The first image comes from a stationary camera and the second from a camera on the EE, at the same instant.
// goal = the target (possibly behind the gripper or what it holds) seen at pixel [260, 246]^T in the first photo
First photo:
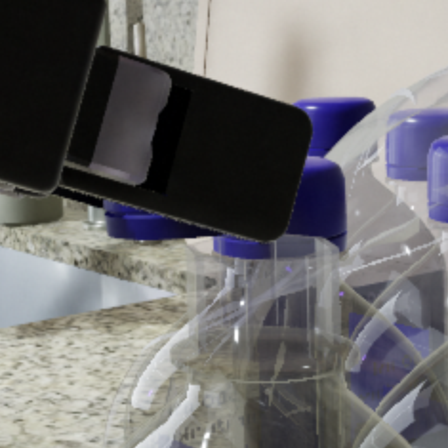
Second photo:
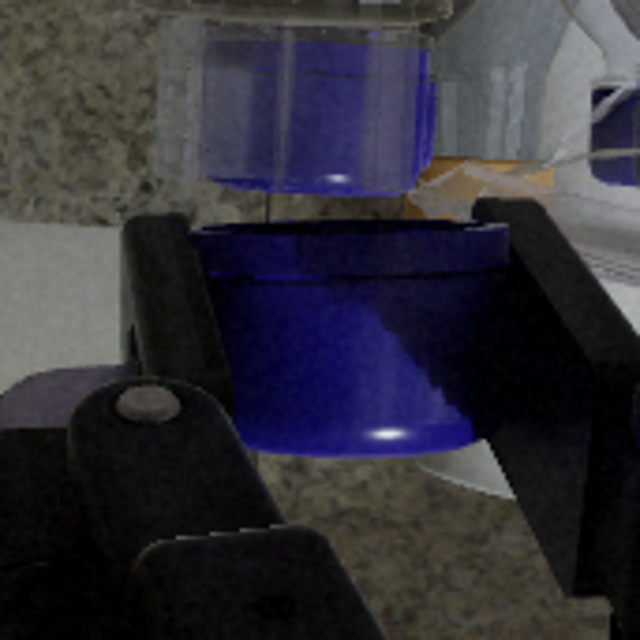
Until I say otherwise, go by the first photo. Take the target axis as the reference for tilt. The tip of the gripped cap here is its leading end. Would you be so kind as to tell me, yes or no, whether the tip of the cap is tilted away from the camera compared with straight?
No
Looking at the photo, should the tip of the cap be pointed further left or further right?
It should be pointed further left.
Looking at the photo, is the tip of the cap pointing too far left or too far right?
It's pointing too far right.
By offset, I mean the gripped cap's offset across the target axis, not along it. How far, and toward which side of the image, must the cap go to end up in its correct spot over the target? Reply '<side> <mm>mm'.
right 10.4mm
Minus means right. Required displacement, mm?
-10.4 mm
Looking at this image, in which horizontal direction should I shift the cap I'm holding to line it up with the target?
To the right.
